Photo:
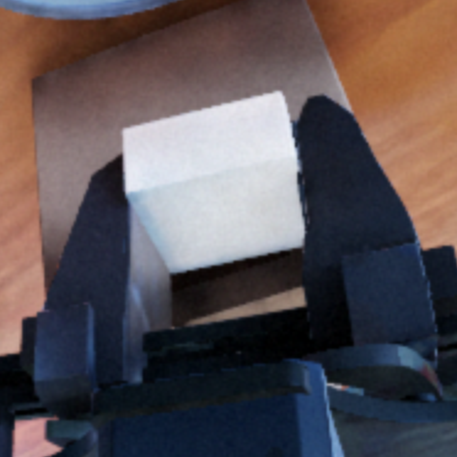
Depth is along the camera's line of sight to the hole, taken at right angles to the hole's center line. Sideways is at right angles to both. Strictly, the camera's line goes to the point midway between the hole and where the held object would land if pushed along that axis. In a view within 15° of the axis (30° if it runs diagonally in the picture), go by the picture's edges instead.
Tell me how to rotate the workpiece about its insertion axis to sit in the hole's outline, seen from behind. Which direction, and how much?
Counterclockwise, 4.7 degrees
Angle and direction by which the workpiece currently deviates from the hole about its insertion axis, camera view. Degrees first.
4.7° clockwise
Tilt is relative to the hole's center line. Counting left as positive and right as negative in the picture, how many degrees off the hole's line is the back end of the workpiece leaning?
-3.2°
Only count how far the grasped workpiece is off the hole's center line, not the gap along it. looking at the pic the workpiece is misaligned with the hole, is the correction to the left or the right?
to the left
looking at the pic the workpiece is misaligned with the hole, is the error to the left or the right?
to the right
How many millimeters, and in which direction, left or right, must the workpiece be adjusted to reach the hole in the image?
7 mm, left
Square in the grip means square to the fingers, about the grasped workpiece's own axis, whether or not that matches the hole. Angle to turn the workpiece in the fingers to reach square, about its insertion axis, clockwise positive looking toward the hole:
+1.9°
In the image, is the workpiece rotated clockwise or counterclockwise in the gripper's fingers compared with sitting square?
counterclockwise
